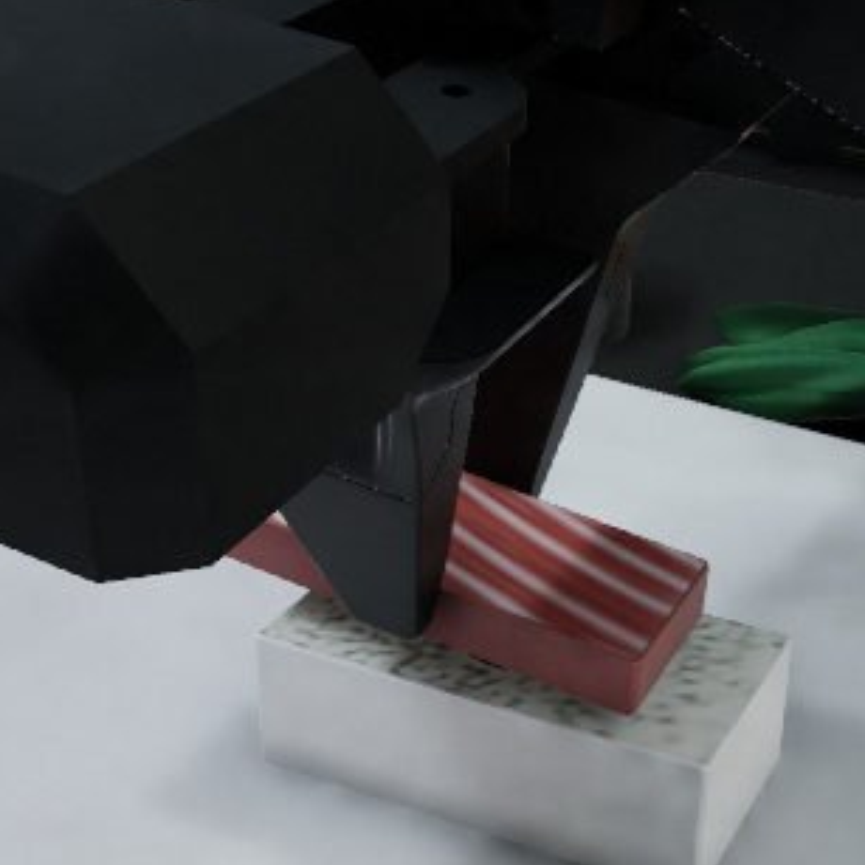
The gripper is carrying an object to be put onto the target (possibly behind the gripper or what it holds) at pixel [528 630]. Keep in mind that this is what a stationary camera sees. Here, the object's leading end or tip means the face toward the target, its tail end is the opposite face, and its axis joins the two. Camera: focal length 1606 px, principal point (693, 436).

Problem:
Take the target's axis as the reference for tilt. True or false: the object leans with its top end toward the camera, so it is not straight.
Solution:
True
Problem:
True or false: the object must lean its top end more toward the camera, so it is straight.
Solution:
False
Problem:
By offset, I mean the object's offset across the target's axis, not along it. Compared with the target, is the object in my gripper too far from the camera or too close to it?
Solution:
It's too far from the camera.
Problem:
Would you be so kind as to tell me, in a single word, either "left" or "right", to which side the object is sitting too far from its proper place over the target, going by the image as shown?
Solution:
left
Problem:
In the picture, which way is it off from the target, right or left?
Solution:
left
